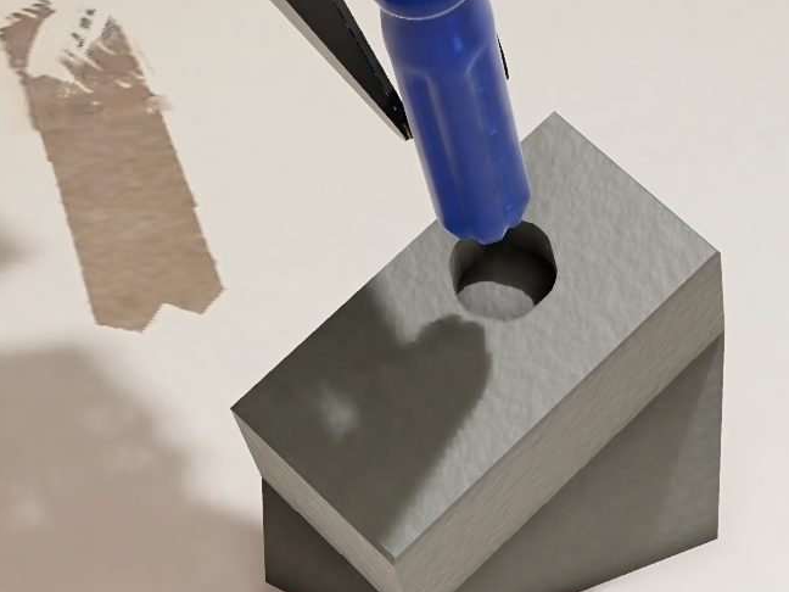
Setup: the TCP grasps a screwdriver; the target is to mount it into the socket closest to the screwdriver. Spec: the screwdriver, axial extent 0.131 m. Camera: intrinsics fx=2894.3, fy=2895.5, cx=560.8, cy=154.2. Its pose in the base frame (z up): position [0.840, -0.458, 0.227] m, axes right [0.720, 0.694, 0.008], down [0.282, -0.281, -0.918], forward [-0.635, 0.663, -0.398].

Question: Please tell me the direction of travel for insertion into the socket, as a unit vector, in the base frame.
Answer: [-0.38, 0.51, -0.77]
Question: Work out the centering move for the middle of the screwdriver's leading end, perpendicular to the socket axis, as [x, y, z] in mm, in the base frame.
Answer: [0.0, 0.7, 0.5]
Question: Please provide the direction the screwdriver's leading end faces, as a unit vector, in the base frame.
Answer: [-0.33, 0.50, -0.80]
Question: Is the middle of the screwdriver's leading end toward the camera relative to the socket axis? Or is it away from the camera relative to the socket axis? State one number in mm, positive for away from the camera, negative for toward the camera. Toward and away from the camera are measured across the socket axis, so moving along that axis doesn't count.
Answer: -1
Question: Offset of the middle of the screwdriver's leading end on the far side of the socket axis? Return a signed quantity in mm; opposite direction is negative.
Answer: -1
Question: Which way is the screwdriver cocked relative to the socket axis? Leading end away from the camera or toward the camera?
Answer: toward
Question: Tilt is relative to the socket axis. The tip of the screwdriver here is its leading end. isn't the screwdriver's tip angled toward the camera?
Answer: yes
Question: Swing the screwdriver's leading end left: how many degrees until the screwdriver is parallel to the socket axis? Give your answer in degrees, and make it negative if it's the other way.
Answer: +1
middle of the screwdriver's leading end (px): (486, 212)
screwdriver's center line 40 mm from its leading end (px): (446, 58)
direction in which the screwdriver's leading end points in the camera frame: [0.10, 0.50, 0.86]
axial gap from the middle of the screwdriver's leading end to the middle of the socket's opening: 20 mm
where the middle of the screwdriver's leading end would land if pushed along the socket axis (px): (499, 272)
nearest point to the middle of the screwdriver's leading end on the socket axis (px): (489, 207)
